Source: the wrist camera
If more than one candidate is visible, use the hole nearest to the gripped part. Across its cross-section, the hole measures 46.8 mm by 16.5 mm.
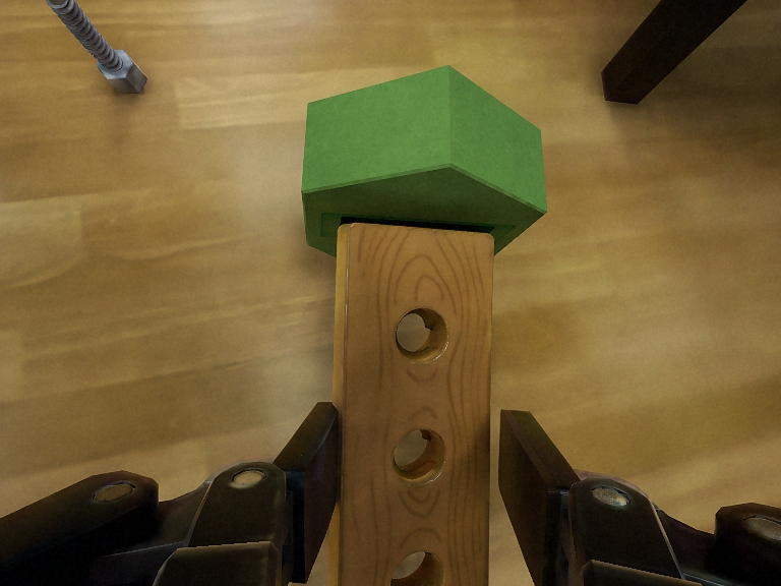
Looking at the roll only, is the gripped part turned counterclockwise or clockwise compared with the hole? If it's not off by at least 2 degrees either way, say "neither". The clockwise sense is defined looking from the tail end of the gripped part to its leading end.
clockwise

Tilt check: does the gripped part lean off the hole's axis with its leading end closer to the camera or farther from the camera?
closer

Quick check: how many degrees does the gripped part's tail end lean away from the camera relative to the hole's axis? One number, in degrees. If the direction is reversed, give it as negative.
+12.8

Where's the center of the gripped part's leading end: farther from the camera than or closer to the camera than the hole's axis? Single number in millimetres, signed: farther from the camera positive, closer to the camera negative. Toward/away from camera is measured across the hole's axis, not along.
-20

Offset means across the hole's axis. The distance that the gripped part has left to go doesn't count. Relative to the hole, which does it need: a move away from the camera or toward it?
away

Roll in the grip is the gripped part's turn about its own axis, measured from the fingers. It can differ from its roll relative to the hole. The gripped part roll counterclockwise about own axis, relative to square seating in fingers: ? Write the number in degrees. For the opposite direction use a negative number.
-24.3

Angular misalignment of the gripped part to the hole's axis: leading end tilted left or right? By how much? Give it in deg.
1.2 degrees right
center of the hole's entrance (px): [414, 231]
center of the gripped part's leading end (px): [417, 225]
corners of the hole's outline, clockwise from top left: [340, 214], [495, 226], [476, 245], [338, 235]
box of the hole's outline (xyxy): [338, 214, 495, 245]
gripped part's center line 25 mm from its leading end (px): [415, 320]
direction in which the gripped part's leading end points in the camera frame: [0.02, -1.00, 0.02]
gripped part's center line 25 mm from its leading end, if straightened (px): [417, 319]
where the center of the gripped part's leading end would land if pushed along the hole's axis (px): [417, 203]
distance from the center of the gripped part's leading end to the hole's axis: 20 mm
